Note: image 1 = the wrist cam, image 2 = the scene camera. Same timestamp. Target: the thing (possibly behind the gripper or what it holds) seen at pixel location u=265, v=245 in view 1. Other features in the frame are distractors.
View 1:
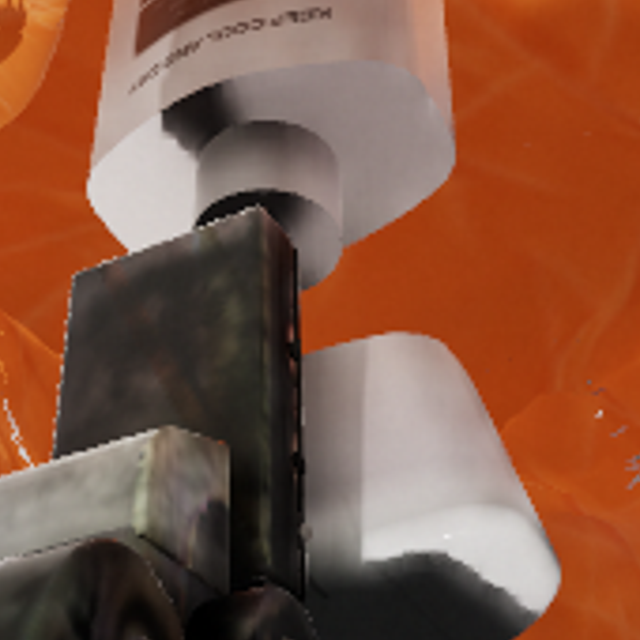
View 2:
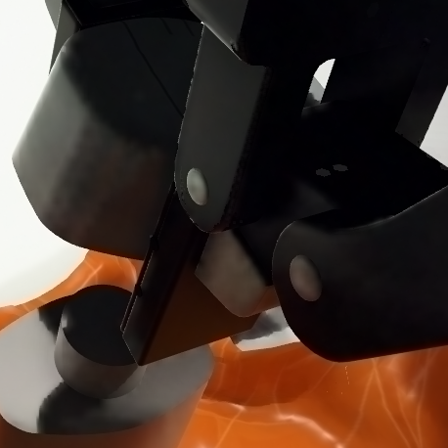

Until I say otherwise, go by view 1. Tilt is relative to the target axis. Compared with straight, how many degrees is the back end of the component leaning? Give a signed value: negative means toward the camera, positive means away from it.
-5°
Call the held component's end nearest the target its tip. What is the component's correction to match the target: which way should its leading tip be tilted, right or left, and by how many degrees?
Right, 14 degrees
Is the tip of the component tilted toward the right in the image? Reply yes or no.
no
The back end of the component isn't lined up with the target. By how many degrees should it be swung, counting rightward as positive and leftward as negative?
-14°
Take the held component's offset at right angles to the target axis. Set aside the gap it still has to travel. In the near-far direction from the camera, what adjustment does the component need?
Move it farther from the camera.
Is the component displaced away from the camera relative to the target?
No
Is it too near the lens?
Yes
